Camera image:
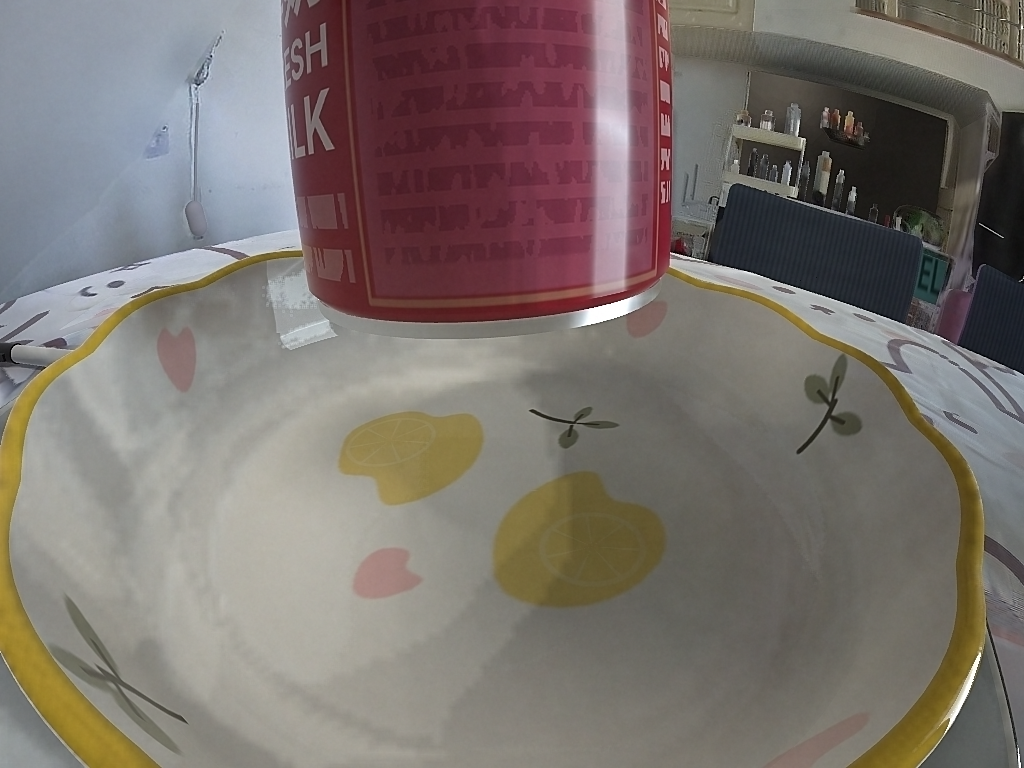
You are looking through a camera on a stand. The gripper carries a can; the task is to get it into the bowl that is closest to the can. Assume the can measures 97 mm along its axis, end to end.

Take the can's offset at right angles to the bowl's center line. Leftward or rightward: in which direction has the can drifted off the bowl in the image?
Leftward

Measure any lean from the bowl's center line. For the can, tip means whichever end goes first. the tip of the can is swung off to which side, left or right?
right

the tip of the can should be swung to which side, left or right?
left

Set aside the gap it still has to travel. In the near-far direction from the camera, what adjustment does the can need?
Move it nearer the camera.
